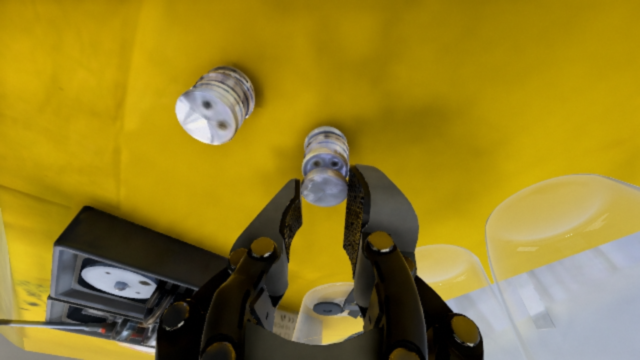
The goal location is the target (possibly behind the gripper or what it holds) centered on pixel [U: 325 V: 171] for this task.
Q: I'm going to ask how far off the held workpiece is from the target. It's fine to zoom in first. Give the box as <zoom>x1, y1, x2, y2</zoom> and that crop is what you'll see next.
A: <zoom>270, 120, 370, 220</zoom>
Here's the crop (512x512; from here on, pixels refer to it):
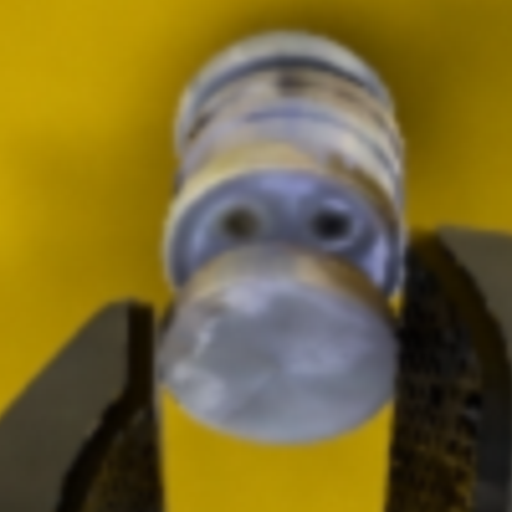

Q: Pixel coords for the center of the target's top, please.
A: (284, 264)

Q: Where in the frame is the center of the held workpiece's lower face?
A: (282, 323)

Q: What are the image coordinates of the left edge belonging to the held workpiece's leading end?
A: (173, 320)

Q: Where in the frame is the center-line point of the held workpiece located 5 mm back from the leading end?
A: (280, 357)

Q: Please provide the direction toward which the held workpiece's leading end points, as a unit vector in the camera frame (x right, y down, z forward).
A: [0.05, -0.69, 0.72]

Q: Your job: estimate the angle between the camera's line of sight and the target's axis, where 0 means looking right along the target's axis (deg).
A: 40°

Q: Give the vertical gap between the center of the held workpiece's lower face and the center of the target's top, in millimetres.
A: 2.9 mm

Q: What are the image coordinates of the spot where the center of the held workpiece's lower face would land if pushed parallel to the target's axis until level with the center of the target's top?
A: (282, 305)

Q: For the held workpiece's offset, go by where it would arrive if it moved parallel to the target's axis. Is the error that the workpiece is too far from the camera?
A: Yes

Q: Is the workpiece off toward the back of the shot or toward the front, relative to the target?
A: Toward the back

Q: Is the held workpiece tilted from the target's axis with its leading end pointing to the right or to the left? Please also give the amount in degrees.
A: right, 1°

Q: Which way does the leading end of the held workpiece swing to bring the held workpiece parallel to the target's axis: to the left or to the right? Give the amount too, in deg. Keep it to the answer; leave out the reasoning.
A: left, 1°
